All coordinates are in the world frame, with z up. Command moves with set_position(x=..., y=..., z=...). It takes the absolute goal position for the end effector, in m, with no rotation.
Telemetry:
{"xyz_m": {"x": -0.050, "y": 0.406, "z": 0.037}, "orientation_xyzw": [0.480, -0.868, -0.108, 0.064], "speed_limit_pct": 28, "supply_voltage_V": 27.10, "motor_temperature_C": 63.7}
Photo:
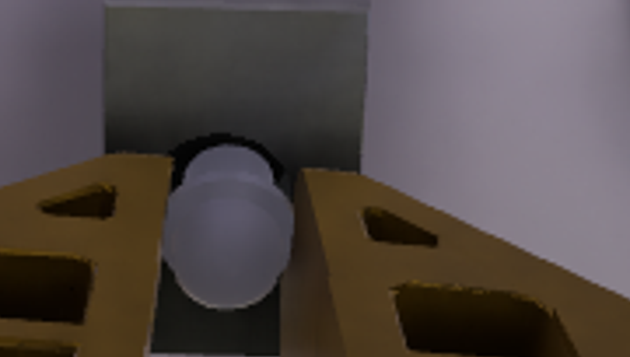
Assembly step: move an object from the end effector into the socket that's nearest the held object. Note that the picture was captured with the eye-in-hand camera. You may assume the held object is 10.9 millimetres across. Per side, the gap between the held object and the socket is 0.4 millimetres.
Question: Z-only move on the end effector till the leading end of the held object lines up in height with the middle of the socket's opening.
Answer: set_position(x=-0.050, y=0.406, z=0.036)
